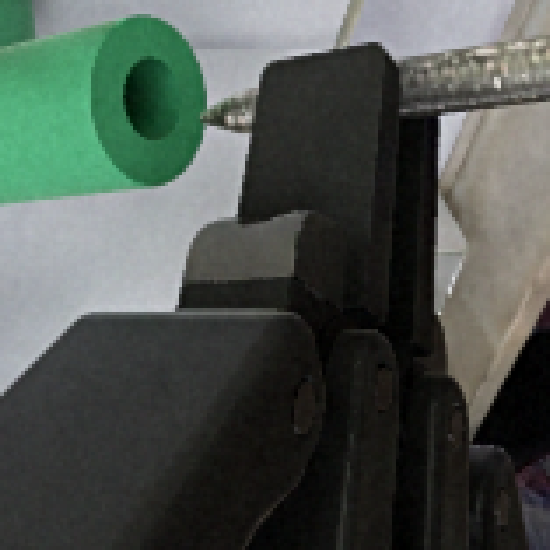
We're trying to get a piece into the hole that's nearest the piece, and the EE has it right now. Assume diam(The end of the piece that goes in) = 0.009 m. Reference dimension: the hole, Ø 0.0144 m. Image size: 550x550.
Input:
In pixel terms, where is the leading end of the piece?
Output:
(201,118)
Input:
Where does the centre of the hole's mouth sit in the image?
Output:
(152,98)
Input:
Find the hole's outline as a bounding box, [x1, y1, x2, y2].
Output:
[123, 57, 180, 140]
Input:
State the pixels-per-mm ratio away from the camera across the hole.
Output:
4.0
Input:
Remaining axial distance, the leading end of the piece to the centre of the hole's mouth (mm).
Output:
8.9 mm
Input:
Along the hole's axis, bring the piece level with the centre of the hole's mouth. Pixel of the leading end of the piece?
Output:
(162,124)
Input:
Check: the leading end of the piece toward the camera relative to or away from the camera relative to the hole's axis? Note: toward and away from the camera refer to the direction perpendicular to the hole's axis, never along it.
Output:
away
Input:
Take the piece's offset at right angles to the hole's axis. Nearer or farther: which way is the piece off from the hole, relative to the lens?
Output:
Farther
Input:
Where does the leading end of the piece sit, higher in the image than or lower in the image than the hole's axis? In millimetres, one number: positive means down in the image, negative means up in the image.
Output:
4.8
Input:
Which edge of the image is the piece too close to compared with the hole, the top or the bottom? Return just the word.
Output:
bottom
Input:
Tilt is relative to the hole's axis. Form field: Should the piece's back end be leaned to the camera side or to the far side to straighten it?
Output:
The back end should be leaned 5.4° to the camera side.
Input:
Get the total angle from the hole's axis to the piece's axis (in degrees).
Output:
5.5 deg
